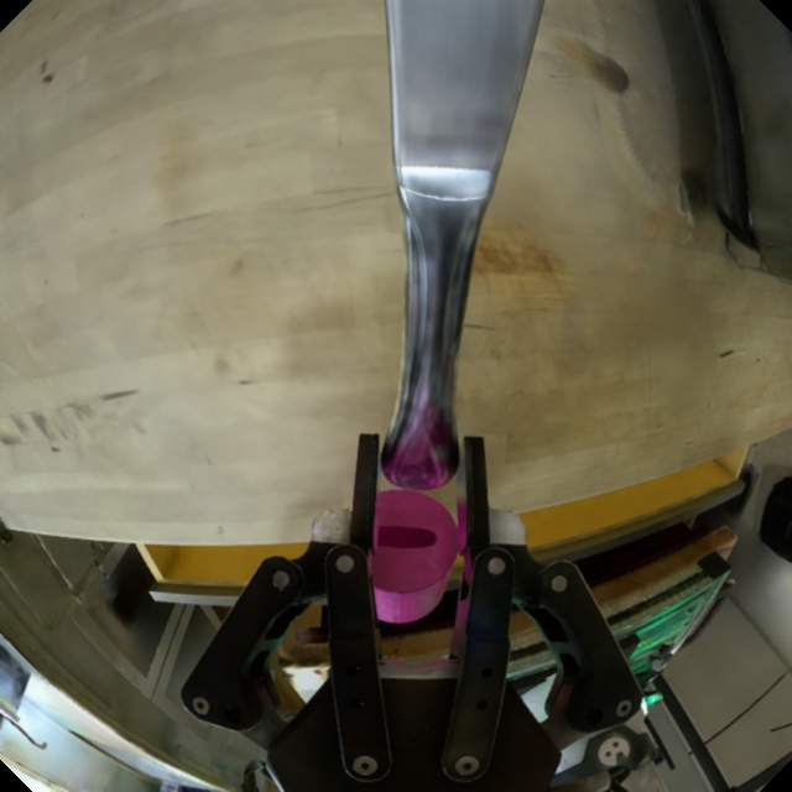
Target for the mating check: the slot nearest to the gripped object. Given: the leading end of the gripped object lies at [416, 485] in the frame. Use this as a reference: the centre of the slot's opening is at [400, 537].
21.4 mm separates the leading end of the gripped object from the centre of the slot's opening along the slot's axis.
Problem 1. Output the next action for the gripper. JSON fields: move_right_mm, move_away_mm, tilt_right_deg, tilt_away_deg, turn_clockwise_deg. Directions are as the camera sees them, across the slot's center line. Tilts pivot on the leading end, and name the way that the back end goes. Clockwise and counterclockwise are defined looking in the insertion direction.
{"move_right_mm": -5.7, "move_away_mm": -13.4, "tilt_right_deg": 0, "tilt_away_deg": 14, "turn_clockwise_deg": 0}
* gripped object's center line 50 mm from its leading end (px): [424, 426]
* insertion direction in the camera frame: [-0.01, 0.75, 0.66]
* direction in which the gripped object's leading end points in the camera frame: [0.01, 0.56, 0.83]
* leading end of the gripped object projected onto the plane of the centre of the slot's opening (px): [414, 512]
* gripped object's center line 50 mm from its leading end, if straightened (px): [424, 393]
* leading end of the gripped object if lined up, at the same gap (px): [400, 512]
